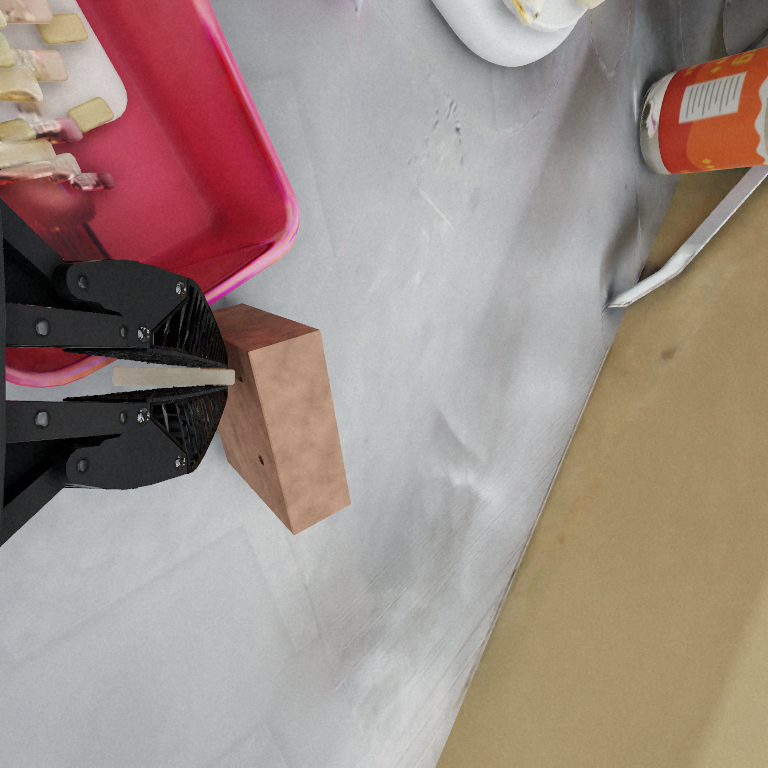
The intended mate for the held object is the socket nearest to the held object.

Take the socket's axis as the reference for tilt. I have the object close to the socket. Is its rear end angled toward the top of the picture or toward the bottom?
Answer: Top

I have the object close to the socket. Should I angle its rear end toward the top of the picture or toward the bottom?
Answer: Bottom

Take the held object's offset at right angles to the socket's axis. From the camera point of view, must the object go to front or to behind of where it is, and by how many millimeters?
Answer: To front, 5.8 mm

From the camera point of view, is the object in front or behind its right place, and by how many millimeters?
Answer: Behind, 5.8 mm

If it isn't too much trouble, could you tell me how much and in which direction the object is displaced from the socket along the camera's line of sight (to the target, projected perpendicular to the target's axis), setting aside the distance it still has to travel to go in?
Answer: 5.8 mm away from the camera

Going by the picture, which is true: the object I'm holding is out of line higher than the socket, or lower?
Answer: lower
